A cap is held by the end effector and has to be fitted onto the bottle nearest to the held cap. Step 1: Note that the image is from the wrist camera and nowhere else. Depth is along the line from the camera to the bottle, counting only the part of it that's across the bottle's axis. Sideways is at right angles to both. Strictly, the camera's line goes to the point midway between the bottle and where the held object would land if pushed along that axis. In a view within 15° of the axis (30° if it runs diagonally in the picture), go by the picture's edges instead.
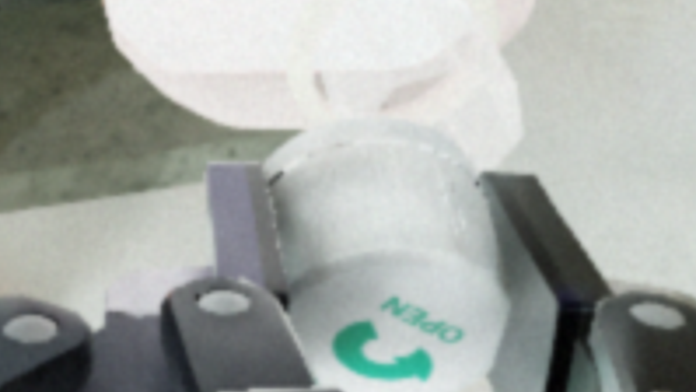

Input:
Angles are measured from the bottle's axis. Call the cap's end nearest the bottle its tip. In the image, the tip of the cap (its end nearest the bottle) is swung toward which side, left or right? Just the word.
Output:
right
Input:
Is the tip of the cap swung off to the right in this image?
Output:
Yes.
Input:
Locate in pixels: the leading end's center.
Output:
(360, 205)
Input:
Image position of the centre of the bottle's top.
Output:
(436, 136)
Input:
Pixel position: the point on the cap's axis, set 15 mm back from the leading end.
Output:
(373, 288)
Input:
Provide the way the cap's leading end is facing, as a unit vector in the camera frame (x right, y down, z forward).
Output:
[0.00, -0.68, 0.74]
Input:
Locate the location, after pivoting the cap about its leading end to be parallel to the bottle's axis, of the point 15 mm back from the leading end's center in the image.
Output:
(390, 285)
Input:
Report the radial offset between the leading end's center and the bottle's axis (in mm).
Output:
13 mm
